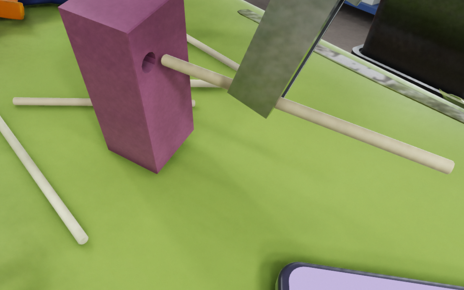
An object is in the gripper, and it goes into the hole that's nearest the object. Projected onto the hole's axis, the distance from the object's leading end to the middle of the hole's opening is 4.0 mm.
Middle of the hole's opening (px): (148, 62)
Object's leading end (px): (163, 59)
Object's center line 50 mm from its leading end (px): (291, 107)
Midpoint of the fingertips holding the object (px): (257, 93)
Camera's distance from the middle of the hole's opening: 14.7 cm
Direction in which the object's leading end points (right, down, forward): [-0.88, -0.38, 0.30]
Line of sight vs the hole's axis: 58°
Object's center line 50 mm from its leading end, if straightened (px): (290, 108)
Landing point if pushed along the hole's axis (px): (154, 55)

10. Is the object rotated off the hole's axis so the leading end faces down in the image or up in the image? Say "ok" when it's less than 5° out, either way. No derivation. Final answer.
ok

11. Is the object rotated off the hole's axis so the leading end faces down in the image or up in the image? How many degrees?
0°

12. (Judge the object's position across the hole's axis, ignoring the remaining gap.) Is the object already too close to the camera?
No

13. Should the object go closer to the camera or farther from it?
Closer

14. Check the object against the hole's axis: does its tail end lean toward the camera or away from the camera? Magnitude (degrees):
Away, 1°
